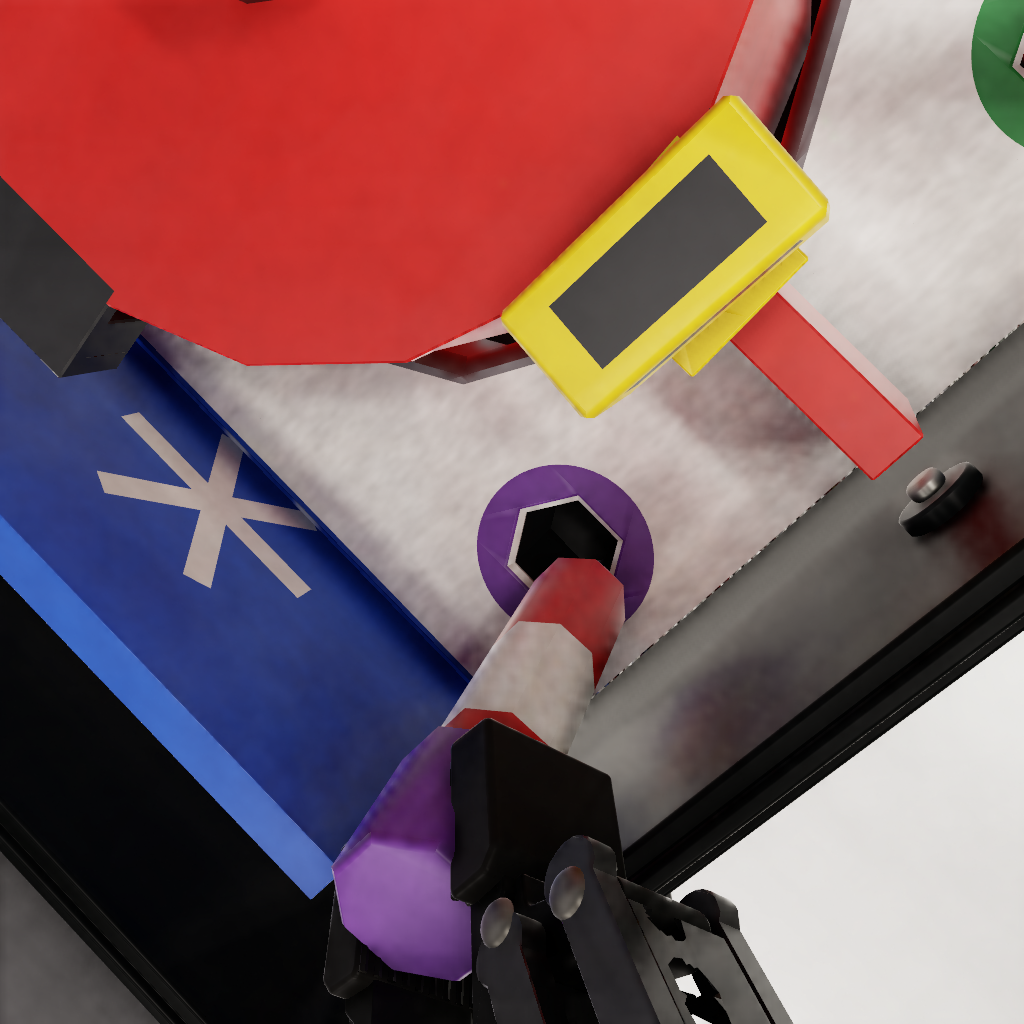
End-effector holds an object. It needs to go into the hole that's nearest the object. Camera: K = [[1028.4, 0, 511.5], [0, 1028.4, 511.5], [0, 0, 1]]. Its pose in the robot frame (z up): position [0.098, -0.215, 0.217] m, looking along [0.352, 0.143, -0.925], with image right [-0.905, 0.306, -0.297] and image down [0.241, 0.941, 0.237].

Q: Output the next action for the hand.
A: Tilt the object's tail end 8.3° up in the image, pivoting on its leading end. Shift the object 5.6 mm left and 3.4 mm up in the image. Then guide it straight in.
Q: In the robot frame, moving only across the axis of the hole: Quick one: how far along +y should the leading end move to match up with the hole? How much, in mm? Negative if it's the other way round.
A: -5.0
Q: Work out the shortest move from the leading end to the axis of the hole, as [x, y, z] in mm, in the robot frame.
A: [4.2, -5.0, 0.0]
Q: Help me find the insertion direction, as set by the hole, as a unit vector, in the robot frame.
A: [0.00, 0.00, -1.00]
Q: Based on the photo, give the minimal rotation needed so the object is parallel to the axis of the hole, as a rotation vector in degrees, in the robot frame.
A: [8, -3, 0]
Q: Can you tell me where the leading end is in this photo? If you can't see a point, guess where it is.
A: (591, 577)
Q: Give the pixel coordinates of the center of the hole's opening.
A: (563, 554)
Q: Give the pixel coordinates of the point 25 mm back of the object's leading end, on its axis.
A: (555, 645)
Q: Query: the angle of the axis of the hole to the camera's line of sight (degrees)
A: 21.8
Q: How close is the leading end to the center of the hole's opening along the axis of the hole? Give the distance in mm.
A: 1.2 mm
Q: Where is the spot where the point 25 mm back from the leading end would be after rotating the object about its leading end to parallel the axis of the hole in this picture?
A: (555, 624)
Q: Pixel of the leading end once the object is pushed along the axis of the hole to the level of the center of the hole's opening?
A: (593, 575)
